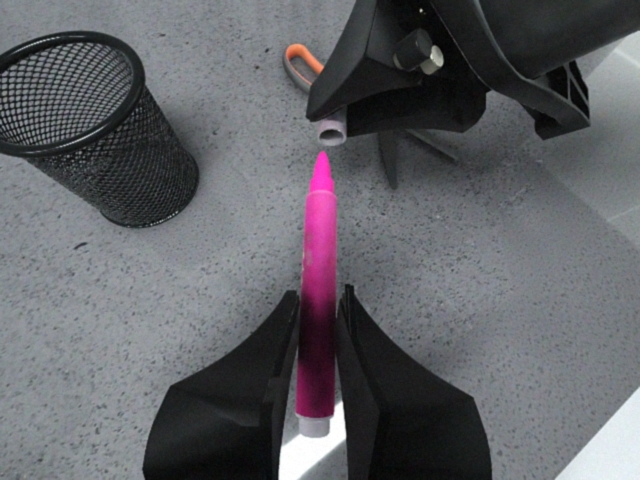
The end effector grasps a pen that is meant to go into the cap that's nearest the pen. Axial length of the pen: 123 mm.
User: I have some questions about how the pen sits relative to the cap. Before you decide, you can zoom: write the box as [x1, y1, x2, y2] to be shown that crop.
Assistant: [270, 110, 370, 210]
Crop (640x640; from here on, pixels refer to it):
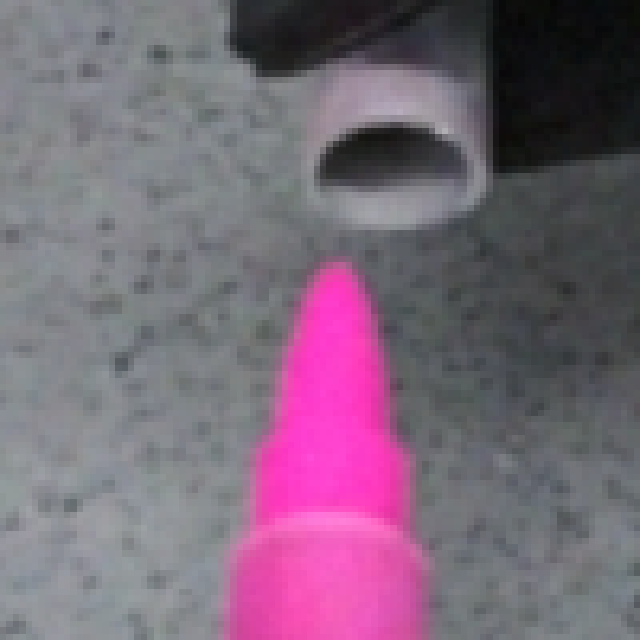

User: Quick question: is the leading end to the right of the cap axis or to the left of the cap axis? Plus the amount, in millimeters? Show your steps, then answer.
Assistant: Leading end at (338, 268), cap at (392, 176)
Gap along the axis ≈ 9.5 mm
Pushed straight in, it lands at (340, 168)
Its miss has a component of 52.0 px left
Scale that way ≈ 12.46 px/mm
Offset = 52.0 / 12.46 = 4.2 mm
So: left, 4.2 mm
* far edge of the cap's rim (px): (390, 225)
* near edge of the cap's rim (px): (395, 122)
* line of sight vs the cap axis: 52°
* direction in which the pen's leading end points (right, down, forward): [0.03, -0.95, 0.31]
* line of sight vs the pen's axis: 56°
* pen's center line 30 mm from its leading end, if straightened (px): (328, 615)
